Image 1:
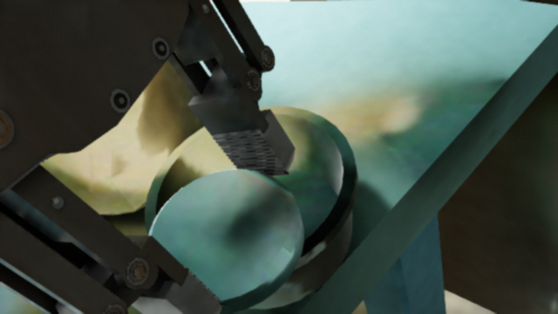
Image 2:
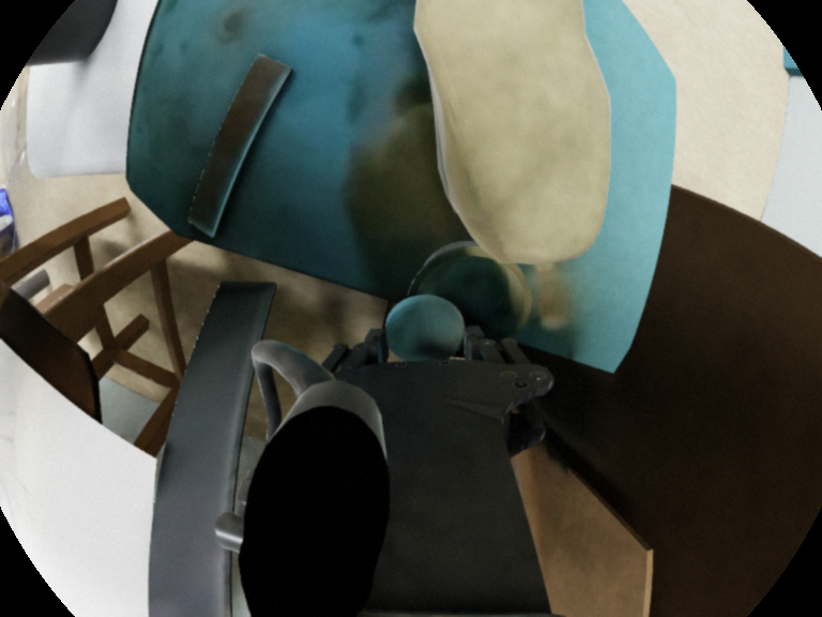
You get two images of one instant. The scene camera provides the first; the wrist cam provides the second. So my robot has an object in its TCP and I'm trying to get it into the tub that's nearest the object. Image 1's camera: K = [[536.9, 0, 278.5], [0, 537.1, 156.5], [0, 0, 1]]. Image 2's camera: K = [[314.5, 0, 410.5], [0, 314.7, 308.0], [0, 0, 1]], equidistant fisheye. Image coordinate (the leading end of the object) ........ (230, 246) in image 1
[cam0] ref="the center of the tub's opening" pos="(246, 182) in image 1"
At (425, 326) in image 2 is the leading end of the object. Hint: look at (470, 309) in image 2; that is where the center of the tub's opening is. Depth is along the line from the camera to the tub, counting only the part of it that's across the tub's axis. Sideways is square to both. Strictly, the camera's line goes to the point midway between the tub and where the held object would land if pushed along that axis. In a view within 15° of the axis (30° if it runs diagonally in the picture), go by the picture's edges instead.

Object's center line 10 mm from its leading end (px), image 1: (220, 227)
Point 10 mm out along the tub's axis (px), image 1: (237, 162)
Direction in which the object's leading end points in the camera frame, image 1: [0.21, 0.66, 0.72]
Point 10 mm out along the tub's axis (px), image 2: (472, 318)
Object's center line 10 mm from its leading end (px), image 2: (425, 337)
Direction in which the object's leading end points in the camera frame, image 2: [0.03, -0.56, 0.83]
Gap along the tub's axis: 0.4 cm
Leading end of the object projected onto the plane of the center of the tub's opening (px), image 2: (425, 322)
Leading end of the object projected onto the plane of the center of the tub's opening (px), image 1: (235, 254)
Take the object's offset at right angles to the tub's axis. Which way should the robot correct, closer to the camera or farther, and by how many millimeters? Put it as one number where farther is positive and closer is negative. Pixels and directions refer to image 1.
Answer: +23 mm
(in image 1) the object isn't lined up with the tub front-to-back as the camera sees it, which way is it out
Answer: forward, toward the camera
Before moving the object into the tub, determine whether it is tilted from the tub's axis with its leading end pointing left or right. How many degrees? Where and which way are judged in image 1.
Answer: 3° left
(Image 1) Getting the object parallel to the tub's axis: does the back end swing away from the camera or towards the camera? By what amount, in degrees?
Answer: 1° away
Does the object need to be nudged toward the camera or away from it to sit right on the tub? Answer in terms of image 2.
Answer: Toward it
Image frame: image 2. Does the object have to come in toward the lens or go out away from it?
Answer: in
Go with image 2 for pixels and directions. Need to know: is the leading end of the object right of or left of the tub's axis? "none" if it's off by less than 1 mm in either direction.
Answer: Left
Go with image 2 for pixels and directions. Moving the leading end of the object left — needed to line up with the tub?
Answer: No
